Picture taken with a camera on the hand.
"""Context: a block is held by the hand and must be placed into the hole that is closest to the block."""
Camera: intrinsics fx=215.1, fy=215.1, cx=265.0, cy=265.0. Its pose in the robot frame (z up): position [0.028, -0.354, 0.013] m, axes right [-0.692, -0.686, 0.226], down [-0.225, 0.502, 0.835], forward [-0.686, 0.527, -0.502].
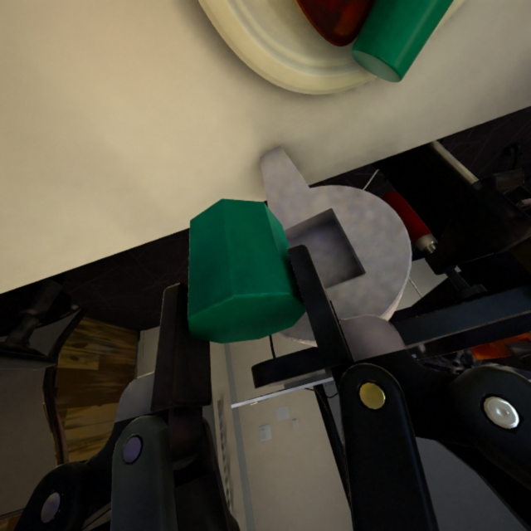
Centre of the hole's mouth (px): (310, 253)
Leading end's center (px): (266, 289)
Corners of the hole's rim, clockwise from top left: (268, 238), (331, 207), (366, 273), (287, 303)
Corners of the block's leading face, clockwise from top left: (244, 262), (275, 246), (297, 325), (256, 340)
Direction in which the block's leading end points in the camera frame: [0.51, 0.42, 0.75]
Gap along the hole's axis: 17.9 mm
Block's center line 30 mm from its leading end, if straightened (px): (229, 263)
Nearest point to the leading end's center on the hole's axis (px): (301, 236)
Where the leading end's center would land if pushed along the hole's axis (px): (280, 299)

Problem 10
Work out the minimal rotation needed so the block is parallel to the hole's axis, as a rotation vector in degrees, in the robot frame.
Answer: [-2, -4, -5]

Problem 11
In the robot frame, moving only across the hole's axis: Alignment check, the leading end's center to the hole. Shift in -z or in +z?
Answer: -z

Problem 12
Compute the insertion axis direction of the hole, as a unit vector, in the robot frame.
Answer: [-0.94, 0.34, 0.00]

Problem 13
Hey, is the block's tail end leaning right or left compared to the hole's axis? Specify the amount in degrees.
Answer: Left, 6.0°

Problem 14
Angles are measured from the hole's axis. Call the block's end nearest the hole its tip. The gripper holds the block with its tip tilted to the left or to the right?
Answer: The tip is tilted to the right.

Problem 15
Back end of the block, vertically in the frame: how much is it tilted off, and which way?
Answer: 3.4°, up

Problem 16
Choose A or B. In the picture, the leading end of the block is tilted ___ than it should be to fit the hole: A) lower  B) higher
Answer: A

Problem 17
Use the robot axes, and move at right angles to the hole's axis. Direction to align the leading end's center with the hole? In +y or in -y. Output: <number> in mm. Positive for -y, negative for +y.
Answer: 21.5

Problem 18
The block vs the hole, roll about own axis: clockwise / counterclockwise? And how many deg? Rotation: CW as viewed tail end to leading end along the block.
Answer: Counterclockwise, 0.1°

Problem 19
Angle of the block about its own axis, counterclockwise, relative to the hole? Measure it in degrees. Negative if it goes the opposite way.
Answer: 0.1

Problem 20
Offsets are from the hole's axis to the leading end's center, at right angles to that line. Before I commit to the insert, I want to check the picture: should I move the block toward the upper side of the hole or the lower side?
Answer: Move it toward the upper side in the picture.

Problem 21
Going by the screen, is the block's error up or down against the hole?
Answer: The error is down on the screen.
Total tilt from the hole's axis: 6.9°
